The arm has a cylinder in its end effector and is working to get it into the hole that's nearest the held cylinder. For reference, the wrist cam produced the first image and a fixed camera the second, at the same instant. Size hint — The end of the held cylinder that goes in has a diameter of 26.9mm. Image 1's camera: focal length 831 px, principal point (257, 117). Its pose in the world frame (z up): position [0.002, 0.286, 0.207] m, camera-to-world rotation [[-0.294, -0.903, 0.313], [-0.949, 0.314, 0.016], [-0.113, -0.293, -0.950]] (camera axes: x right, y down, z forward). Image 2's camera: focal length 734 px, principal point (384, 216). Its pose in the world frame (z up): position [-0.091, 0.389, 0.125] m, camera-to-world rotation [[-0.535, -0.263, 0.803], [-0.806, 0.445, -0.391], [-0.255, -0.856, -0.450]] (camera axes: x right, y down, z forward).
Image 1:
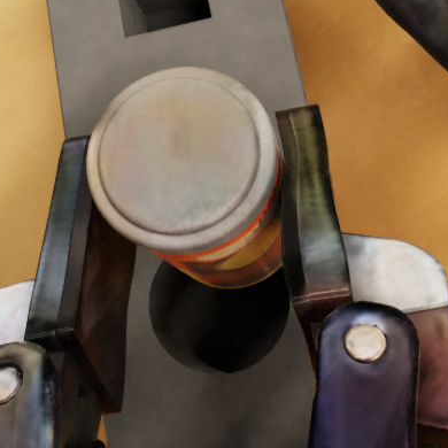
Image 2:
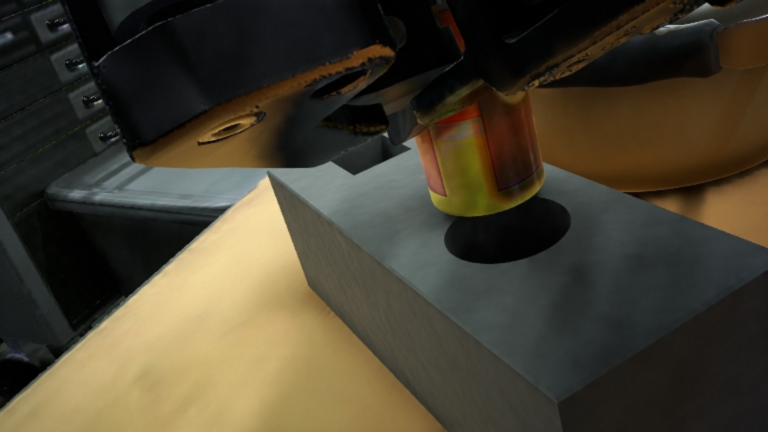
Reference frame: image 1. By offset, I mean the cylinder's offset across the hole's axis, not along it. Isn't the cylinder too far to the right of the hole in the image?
Yes
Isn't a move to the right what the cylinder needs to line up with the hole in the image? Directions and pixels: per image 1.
No
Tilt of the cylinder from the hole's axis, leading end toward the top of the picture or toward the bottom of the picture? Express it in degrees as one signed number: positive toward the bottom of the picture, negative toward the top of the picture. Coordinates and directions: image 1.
+0.8
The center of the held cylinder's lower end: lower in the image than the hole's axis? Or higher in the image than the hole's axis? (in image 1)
higher
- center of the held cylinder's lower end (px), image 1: (232, 220)
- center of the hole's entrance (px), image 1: (218, 300)
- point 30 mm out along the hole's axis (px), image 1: (189, 284)
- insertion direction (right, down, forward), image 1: [0.11, 0.29, 0.95]
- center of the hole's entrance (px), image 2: (506, 228)
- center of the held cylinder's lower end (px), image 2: (488, 189)
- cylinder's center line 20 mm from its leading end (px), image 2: (469, 110)
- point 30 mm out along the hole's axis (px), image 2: (479, 100)
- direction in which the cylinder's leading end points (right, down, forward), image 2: [0.27, 0.86, 0.44]
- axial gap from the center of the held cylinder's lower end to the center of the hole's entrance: 2.5 mm
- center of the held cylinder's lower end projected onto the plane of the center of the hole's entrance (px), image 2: (490, 198)
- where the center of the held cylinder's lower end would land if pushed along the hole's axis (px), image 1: (233, 222)
